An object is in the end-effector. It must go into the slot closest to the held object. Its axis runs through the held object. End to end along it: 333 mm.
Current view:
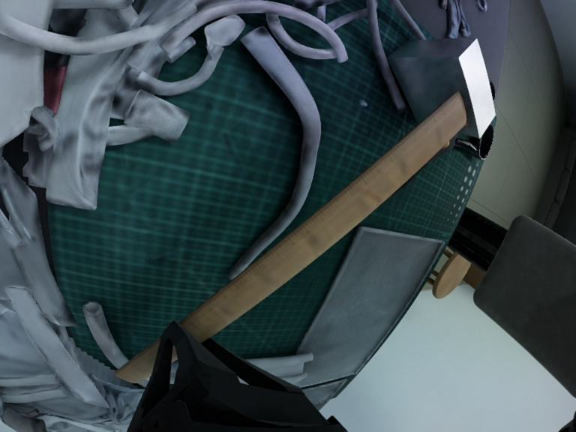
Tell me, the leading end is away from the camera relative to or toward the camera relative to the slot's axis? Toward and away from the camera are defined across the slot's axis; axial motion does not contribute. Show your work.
Leading end at (463, 108), slot at (463, 109)
Gap along the axis ≈ 10.1 mm
Pushed straight in, it lands at (469, 100)
Its miss has a component of 10.2 px toward the camera
Scale that way ≈ 0.89 px/mm
Offset = 10.2 / 0.89 = 11.5 mm
Final answer: Toward

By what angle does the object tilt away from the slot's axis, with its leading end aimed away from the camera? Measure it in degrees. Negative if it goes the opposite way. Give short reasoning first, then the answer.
If it were straight, the object would be seen about 47° from end-on
It's seen about 48° from end-on
Its back end leans 48 - 47 = 1° away from the camera, so its leading end points toward the camera
Final answer: -1

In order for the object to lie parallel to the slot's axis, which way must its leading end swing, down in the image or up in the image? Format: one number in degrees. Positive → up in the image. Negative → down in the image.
5
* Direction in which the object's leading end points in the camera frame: [0.77, -0.64, -0.08]
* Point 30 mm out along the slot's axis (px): (444, 133)
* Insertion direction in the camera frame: [0.71, -0.70, -0.05]
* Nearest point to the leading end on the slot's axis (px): (457, 116)
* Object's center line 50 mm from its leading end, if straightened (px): (424, 154)
